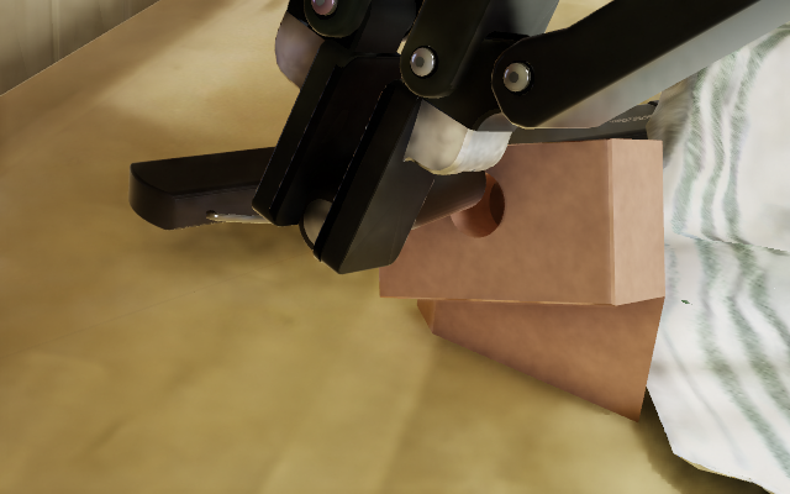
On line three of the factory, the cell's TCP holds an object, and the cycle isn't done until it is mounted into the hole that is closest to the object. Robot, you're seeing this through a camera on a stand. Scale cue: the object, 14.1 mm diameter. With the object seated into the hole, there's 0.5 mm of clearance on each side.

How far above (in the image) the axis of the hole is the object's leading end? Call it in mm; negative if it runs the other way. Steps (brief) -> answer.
Leading end at [464, 176], hole at [476, 204]
Gap along the axis ≈ 0.8 mm
Pushed straight in, it lands at [466, 176]
Its miss has a component of 28.2 px toward the top of the picture
Scale that way ≈ 4.4 px/mm
Offset = 28.2 / 4.4 = 6.4 mm
=> 6.4
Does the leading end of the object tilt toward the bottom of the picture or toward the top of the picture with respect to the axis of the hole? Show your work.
Leading end at [464, 176]
50 mm back along its center line: [324, 224]
If it were straight, that would be at [320, 178]
The difference has a component of 46.2 px toward the bottom of the picture
At about 5.11 px/mm, that's 46.2 / 5.11 = 9.0 mm
Its tail end leans asin(9.0 / 50) = 10° that way, so its leading end points toward the top of the picture
=> Up
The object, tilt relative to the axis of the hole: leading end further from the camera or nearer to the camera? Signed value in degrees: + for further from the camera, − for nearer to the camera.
0
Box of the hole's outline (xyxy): [448, 170, 504, 237]
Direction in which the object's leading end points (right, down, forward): [0.59, -0.23, 0.77]
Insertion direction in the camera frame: [0.61, -0.05, 0.79]
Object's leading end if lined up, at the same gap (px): [474, 204]
